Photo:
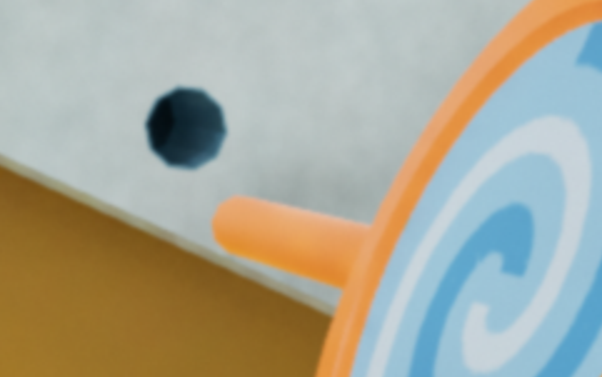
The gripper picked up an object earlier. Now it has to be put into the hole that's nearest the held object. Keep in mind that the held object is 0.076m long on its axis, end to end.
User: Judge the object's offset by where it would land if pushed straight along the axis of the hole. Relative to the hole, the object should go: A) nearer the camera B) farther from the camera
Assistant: A
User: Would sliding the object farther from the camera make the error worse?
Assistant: Yes
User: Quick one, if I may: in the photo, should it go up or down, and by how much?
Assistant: Up, 6.4 mm
